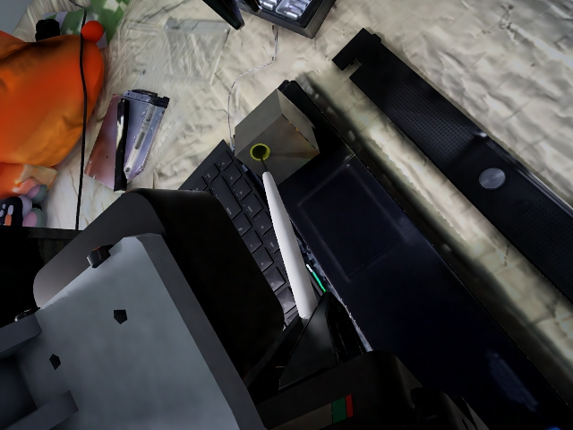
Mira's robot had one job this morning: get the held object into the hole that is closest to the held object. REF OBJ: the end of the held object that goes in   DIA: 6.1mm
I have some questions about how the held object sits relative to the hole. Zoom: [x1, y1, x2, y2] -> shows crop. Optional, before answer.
[200, 110, 300, 210]
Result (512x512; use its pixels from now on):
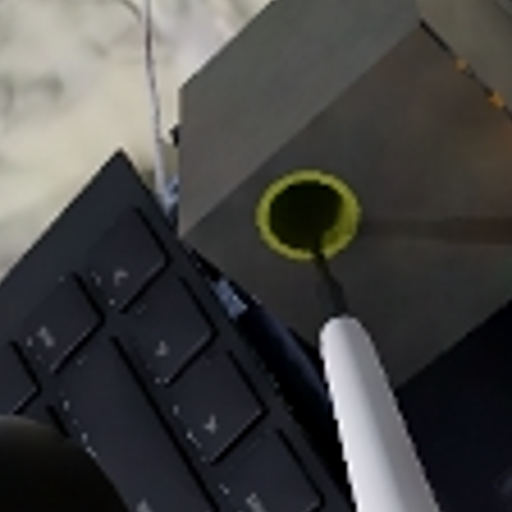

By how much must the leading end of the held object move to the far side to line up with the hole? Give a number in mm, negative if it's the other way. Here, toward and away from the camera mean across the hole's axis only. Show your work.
Leading end at (311, 233), hole at (308, 216)
Gap along the axis ≈ 1.6 mm
Pushed straight in, it lands at (310, 227)
Its miss has a component of 10.8 px to the far side
Scale that way ≈ 6.31 px/mm
Offset = 10.8 / 6.31 = 1.7 mm
So: -1.7

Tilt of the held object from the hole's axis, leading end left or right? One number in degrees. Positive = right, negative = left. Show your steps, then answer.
Leading end at (311, 233)
30 mm back along its center line: (359, 390)
If it were straight, that would be at (323, 368)
The difference has a component of 34.8 px right
At about 8.01 px/mm, that's 34.8 / 8.01 = 4.3 mm
Its tail end leans asin(4.3 / 30) = 8° that way, so its leading end points left
So: -8

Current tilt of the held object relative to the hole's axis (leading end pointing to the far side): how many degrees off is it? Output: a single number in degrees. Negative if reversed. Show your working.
If it were straight, the held object would be seen about 33° from end-on
It's seen about 42° from end-on
Its tail end leans 42 - 33 = 9° to the far side, so its leading end points to the near side
So: -9

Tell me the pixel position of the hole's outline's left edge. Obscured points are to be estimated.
(267, 219)

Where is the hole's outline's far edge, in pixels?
(311, 251)

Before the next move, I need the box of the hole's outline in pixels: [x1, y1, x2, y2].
[267, 180, 349, 251]

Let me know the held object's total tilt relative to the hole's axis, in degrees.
12 degrees
